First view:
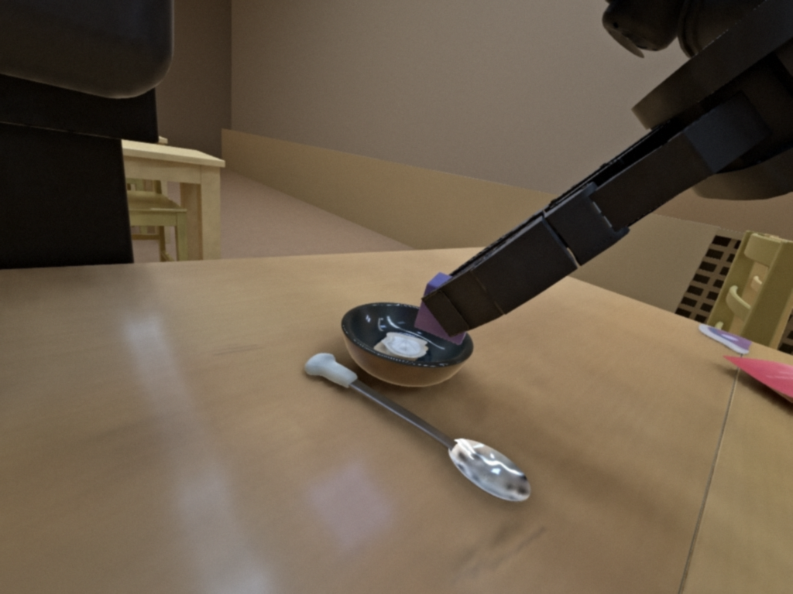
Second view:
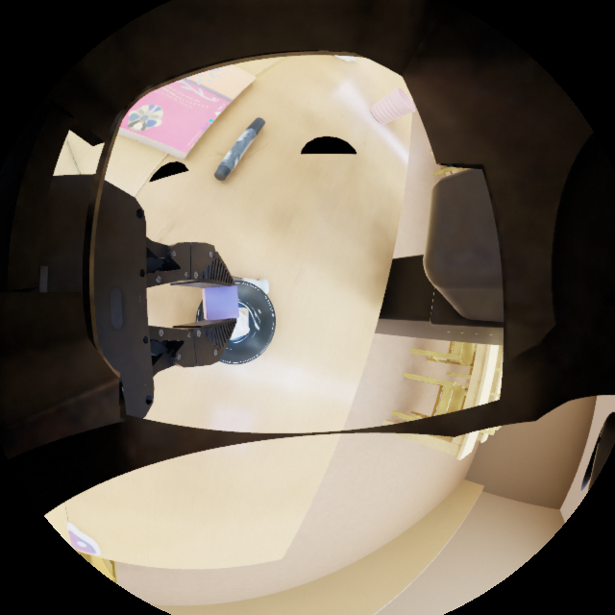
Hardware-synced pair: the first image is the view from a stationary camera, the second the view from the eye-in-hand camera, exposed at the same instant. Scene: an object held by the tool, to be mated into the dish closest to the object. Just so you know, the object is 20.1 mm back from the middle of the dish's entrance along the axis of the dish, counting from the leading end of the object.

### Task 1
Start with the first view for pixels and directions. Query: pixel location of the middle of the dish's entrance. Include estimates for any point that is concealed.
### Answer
(408, 328)
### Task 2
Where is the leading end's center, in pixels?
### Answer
(442, 327)
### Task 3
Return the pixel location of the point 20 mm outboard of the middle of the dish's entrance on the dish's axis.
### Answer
(413, 303)
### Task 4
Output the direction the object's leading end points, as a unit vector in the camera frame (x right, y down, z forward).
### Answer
[-0.24, 0.89, 0.39]
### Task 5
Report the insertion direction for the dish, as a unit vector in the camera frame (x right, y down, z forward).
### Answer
[-0.18, 0.92, 0.36]
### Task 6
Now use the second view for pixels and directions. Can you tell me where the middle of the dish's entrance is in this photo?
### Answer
(238, 323)
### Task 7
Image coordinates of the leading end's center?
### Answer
(217, 303)
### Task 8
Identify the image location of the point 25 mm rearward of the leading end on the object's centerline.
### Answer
(221, 302)
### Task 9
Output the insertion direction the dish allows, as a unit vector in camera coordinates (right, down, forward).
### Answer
[-0.58, -0.01, 0.82]
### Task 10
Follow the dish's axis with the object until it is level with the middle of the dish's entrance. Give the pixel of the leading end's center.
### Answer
(213, 303)
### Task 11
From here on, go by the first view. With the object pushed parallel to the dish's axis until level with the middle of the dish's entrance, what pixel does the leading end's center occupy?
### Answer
(435, 355)
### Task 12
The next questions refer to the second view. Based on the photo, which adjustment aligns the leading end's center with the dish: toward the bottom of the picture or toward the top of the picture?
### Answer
Down
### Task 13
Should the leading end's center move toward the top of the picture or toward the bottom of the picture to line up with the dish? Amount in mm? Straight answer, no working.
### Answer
Down, 17.6 mm
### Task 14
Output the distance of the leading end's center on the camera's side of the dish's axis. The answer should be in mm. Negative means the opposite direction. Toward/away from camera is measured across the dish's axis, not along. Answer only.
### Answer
31.1
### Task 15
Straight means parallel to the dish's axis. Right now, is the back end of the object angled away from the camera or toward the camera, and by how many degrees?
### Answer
Toward the camera, 4 degrees
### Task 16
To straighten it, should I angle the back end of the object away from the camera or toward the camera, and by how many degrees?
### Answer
Away from the camera, 4 degrees
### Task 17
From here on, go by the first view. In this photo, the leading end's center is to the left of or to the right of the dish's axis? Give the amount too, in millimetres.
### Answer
Right, 21.7 mm
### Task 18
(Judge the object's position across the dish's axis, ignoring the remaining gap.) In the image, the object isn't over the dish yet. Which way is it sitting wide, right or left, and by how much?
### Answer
Right, 21.7 mm
